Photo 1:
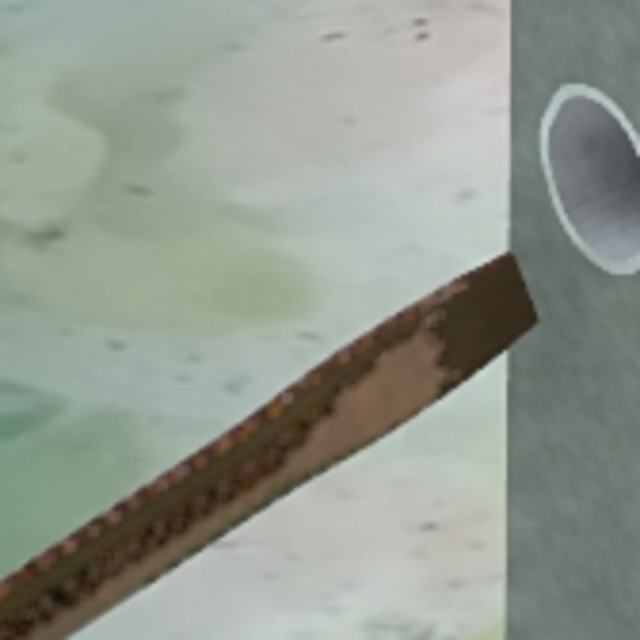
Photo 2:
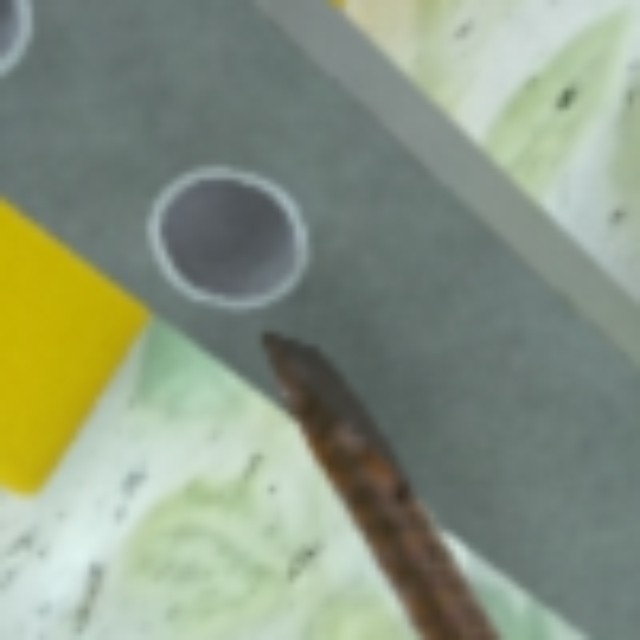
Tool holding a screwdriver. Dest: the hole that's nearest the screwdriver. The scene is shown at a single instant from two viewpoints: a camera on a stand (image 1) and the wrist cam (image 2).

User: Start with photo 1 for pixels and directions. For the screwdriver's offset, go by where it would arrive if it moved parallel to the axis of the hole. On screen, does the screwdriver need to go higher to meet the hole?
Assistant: Yes

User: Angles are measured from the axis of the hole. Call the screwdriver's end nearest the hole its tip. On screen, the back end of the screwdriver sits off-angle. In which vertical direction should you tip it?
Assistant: Up

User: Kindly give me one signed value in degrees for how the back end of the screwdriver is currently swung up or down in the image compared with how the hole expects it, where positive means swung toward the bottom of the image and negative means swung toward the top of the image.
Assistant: +9°

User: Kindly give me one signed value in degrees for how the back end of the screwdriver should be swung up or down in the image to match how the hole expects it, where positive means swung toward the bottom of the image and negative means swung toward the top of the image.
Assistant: -9°

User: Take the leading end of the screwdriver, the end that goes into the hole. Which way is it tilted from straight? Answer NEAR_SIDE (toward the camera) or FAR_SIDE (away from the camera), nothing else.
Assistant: NEAR_SIDE

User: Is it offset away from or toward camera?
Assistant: Away

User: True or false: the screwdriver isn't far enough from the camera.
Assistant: False
